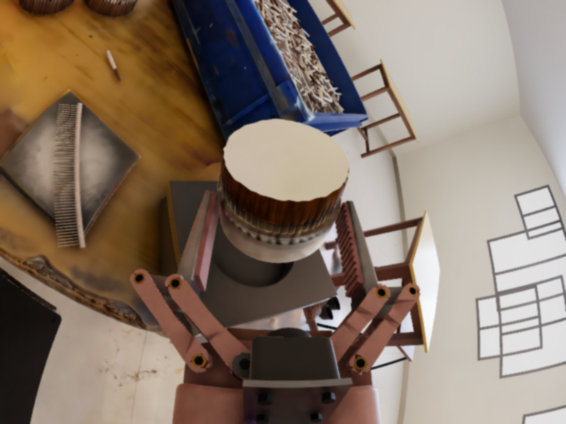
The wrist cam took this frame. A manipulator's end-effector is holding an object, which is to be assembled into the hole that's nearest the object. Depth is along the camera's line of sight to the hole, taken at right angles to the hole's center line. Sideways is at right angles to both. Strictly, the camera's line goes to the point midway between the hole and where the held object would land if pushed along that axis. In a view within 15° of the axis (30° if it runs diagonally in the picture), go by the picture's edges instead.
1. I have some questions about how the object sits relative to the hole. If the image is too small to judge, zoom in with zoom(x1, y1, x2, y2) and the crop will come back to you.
zoom(130, 70, 370, 310)
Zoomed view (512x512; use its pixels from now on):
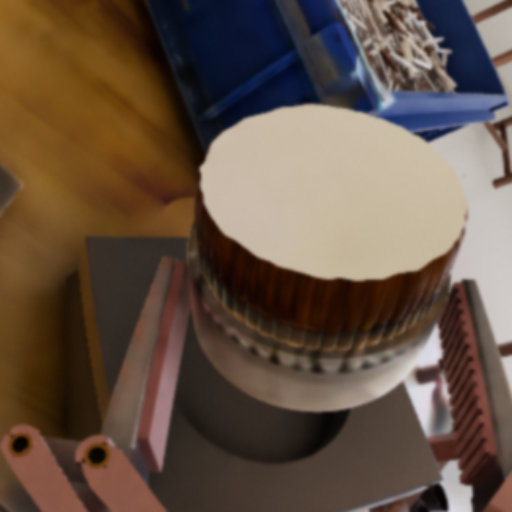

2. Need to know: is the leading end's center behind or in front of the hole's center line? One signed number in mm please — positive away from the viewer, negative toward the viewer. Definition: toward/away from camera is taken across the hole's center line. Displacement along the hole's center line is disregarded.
-0.5

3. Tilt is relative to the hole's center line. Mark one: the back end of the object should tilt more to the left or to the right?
right

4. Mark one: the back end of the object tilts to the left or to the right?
left

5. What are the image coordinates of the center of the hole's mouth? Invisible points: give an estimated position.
[262, 363]

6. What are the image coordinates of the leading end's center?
[311, 306]

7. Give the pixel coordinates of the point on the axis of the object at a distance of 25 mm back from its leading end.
[320, 257]

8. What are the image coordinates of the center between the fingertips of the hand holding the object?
[319, 264]

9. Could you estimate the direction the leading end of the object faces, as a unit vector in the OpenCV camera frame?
[-0.13, 0.61, 0.78]

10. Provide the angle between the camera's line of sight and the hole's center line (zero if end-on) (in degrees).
36

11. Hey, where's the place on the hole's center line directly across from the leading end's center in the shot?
[311, 305]

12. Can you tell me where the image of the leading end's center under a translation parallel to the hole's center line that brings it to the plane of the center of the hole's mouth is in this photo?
[261, 364]

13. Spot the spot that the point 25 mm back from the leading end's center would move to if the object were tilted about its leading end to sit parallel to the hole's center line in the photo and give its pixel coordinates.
[347, 264]
